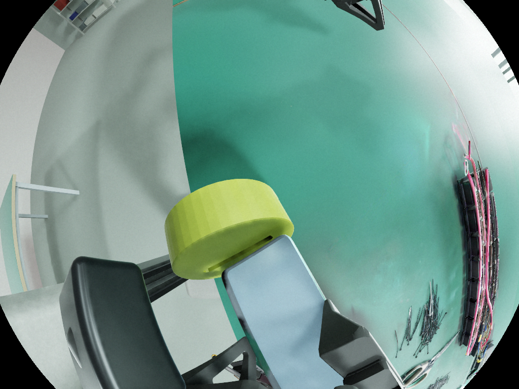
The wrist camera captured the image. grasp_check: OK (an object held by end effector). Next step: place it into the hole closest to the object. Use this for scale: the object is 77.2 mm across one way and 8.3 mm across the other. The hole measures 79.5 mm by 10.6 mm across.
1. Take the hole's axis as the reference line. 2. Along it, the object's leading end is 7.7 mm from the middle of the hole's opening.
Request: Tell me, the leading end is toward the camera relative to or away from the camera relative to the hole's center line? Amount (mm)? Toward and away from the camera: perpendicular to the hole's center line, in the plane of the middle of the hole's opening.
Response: Unclear from this view: somewhere between 14.0 mm toward and 1.0 mm toward. I'd look again from closer, or from another side.
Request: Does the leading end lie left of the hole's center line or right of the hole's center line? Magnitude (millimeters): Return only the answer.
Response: 13.6 mm right
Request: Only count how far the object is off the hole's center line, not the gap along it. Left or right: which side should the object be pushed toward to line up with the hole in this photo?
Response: left
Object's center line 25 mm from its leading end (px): (262, 278)
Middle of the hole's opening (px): (236, 256)
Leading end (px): (251, 254)
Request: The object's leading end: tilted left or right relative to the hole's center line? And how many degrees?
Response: 1 degree left
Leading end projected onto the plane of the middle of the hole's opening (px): (248, 246)
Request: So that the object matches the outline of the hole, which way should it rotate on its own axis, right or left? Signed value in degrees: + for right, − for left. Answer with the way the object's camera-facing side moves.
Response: +8
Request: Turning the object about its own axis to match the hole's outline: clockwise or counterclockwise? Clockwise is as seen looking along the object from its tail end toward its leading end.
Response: Clockwise
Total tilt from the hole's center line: 1 degree
